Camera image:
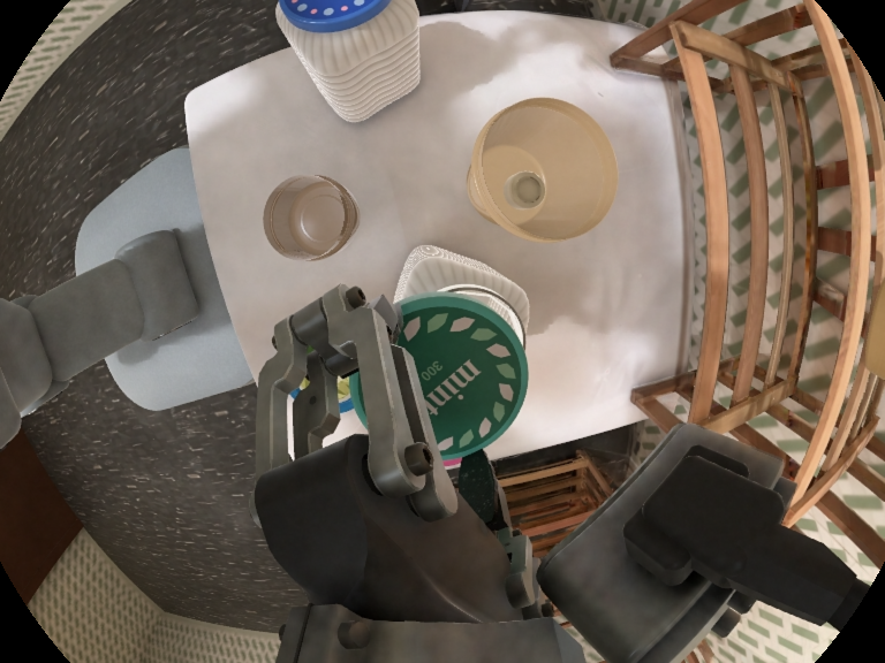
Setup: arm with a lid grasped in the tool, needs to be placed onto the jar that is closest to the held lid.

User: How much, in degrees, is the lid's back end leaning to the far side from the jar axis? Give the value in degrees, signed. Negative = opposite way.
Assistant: -1
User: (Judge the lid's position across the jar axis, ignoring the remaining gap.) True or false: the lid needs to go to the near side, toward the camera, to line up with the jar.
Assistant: False
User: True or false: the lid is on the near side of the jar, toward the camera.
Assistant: True
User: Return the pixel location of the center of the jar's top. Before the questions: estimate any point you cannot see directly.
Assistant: (466, 348)
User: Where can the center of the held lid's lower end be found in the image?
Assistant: (438, 377)
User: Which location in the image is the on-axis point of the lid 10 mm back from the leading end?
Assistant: (440, 386)
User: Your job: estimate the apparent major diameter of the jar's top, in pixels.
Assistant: 123
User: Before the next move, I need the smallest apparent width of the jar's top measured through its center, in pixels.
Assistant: 114
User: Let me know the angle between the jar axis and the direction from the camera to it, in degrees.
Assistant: 22
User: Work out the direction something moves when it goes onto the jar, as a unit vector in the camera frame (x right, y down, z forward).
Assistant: [-0.08, -0.30, 0.95]
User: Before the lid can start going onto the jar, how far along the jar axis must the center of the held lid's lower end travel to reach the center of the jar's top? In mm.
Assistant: 61.7 mm
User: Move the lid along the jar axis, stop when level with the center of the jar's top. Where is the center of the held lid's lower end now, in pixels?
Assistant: (432, 338)
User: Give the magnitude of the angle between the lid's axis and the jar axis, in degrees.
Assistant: 2
